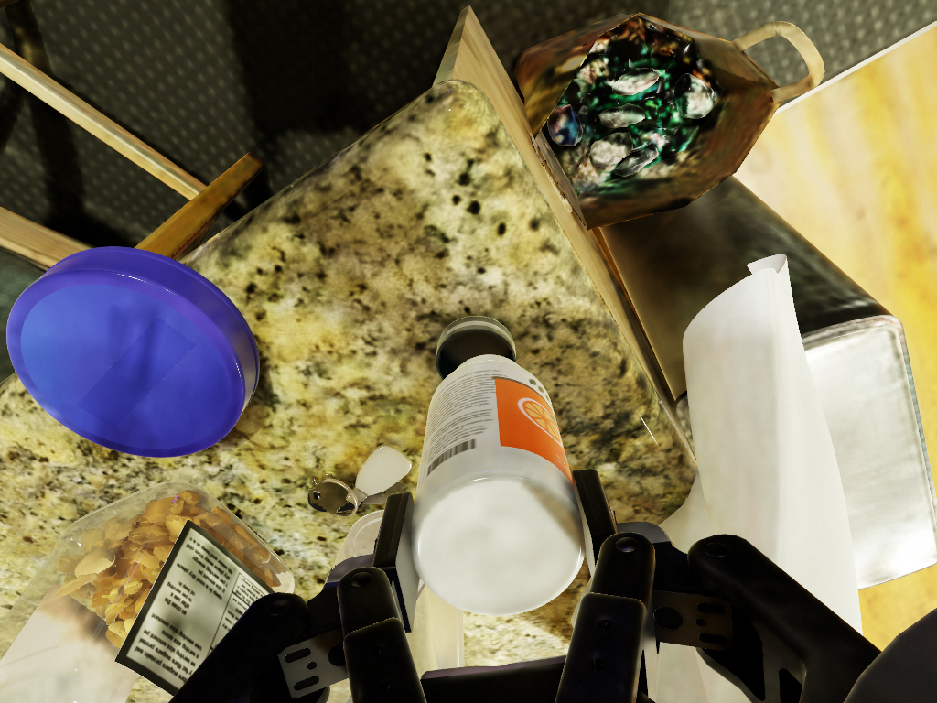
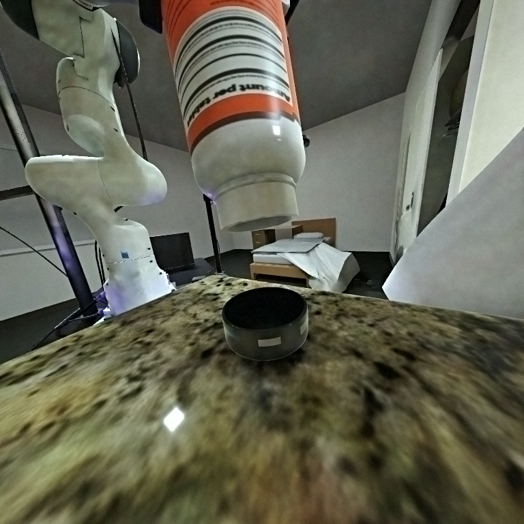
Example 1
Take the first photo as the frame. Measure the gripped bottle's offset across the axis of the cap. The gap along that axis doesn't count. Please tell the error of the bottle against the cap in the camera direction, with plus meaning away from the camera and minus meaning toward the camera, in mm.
-8 mm
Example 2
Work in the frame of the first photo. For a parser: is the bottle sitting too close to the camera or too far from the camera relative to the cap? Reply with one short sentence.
It is too close to the camera.
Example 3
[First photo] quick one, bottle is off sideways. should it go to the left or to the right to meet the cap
to the left
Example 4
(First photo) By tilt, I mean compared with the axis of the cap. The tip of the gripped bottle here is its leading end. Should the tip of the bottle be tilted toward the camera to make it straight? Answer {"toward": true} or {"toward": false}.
{"toward": true}
